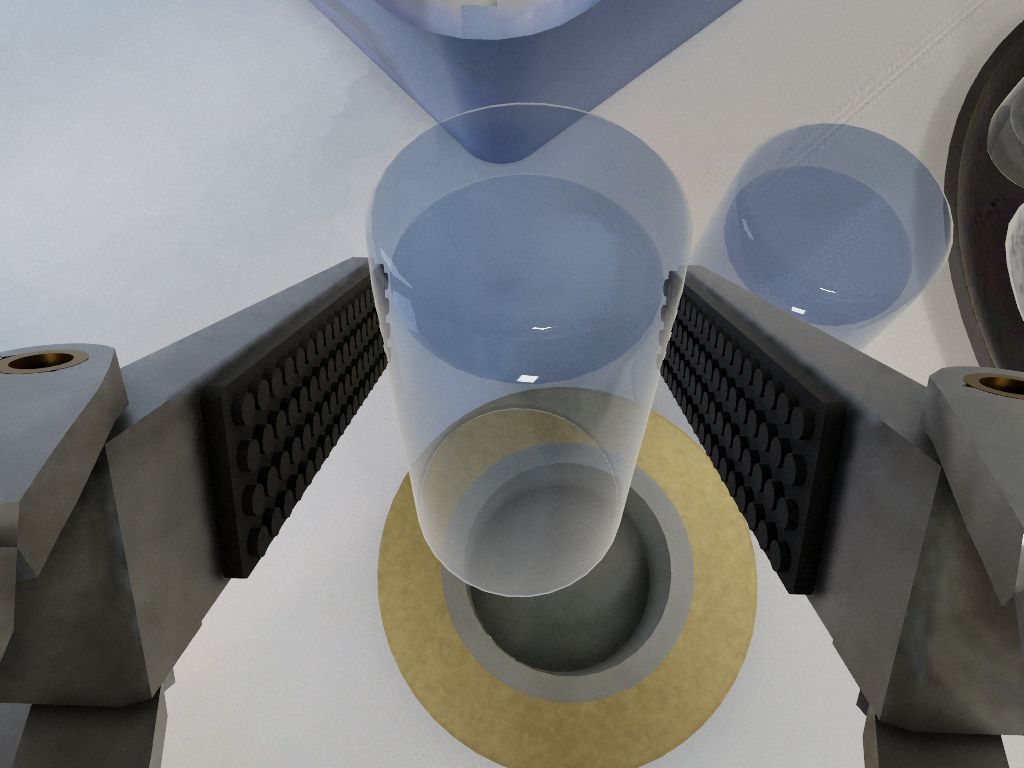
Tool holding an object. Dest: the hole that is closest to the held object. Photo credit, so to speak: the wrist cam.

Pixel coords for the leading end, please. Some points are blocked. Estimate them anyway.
(519, 495)
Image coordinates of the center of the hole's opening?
(567, 564)
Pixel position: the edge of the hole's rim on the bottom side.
(570, 676)
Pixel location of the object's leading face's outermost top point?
(518, 407)
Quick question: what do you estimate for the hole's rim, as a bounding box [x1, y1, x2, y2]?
[463, 462, 670, 676]
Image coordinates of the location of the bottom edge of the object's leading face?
(520, 598)
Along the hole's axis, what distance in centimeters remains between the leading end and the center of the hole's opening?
Unclear when looking along the axis: roughly 0.00 to 1.60 cm. A look from the side would help.
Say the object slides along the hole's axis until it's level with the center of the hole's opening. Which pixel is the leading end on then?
(518, 500)
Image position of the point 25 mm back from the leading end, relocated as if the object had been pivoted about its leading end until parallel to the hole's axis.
(520, 476)
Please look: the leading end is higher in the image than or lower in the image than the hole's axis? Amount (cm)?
1.97 cm higher
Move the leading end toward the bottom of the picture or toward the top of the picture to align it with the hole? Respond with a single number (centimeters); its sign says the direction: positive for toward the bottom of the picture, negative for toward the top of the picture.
1.97
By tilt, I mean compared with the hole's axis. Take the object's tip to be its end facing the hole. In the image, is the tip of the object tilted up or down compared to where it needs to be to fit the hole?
down
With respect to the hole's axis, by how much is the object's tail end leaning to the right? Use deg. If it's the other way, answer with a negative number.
0
